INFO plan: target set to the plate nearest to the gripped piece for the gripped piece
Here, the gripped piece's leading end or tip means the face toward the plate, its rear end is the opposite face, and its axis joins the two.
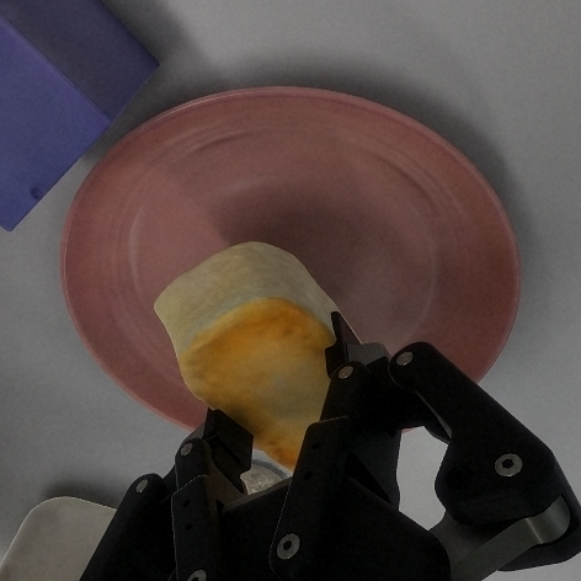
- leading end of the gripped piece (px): (281, 342)
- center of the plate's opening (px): (284, 319)
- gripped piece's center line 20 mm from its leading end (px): (288, 378)
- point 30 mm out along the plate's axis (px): (279, 368)
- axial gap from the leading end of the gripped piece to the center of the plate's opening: 16.2 mm
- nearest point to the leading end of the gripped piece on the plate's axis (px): (281, 344)
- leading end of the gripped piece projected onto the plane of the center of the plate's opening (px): (283, 317)
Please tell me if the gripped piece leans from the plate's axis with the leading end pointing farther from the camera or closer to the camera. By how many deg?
1° closer
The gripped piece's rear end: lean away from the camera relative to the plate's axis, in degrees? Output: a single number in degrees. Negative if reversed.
1
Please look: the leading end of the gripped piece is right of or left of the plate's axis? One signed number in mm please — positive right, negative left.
-0.5
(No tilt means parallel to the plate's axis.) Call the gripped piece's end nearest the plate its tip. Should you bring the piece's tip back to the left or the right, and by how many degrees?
The right, 13°
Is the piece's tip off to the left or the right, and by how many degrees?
The left, 13°
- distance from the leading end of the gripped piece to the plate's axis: 1.1 mm
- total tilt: 13°
